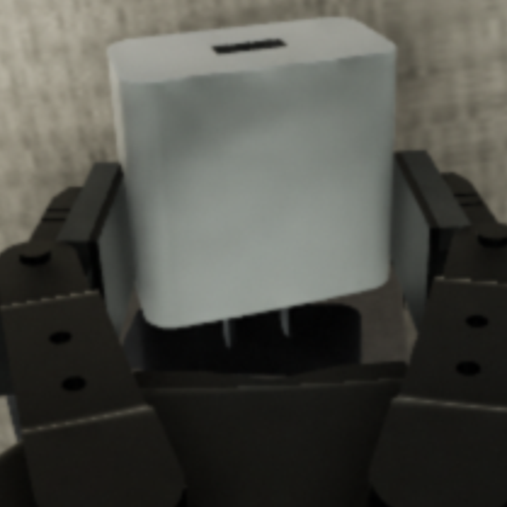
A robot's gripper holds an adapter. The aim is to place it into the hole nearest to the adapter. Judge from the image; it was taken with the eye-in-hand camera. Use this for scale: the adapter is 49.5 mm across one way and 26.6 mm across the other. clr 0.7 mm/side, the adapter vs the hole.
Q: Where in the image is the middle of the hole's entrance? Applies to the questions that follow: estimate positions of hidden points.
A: [242, 336]

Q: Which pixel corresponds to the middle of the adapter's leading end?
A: [259, 339]

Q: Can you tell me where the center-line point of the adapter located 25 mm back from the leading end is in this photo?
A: [255, 239]

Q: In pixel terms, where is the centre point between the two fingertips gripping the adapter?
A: [262, 211]

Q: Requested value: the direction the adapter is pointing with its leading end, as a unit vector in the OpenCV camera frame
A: [0.03, 0.96, 0.29]

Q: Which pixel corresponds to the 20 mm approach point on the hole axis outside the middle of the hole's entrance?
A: [237, 255]

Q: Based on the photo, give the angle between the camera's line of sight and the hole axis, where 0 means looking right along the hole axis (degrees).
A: 57°

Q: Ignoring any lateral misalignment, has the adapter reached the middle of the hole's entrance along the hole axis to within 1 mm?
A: Yes

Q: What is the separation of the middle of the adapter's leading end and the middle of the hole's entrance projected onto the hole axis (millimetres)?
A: 0.6 mm

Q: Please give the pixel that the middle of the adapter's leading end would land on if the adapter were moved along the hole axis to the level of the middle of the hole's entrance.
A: [259, 341]

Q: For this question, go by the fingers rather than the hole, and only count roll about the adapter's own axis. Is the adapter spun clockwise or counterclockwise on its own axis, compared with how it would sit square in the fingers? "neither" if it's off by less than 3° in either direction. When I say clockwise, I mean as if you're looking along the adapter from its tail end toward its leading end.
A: Counterclockwise

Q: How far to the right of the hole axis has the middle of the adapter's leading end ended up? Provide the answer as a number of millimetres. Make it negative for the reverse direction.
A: 3.5

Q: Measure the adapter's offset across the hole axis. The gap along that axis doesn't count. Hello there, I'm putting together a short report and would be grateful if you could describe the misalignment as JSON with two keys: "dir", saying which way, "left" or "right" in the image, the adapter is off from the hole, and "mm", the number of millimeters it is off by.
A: {"dir": "right", "mm": 3.5}

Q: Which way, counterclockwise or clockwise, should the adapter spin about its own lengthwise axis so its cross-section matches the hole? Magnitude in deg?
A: Clockwise, 22°

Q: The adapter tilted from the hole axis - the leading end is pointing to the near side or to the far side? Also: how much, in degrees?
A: Far side, 4°

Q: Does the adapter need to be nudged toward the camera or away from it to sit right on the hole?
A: Away from it

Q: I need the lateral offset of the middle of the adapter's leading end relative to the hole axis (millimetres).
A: 4.3 mm
